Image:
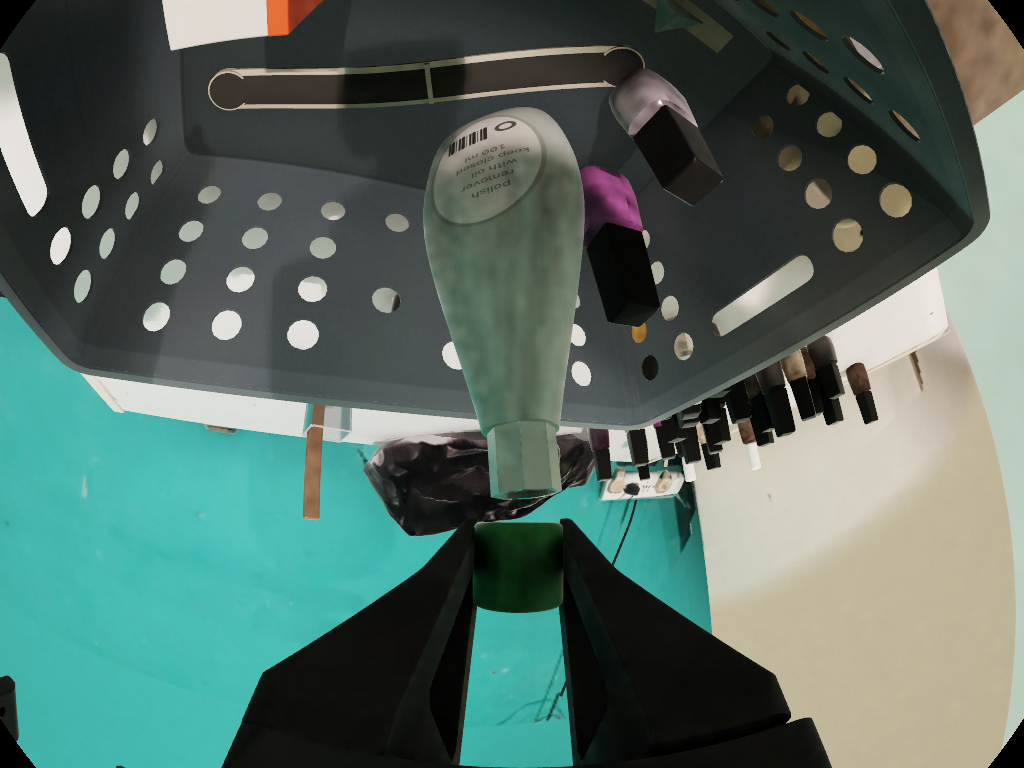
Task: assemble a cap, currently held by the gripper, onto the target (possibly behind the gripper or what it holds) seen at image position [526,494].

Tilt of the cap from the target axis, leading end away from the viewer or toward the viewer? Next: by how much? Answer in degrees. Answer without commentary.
4° toward
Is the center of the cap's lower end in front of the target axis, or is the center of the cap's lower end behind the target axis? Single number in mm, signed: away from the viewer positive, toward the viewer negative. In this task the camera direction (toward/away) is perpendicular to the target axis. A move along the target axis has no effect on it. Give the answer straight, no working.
3
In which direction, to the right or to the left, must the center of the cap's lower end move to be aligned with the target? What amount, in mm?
3 mm right
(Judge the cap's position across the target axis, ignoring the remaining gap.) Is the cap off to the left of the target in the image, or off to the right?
It's off to the left.
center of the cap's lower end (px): (518, 522)
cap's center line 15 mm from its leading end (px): (518, 579)
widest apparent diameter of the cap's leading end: 89 px
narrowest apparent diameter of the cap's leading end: 1 px
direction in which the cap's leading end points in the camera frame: [0.01, -0.95, 0.33]
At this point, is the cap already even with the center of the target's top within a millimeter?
no
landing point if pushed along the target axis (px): (516, 496)
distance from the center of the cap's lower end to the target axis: 4 mm
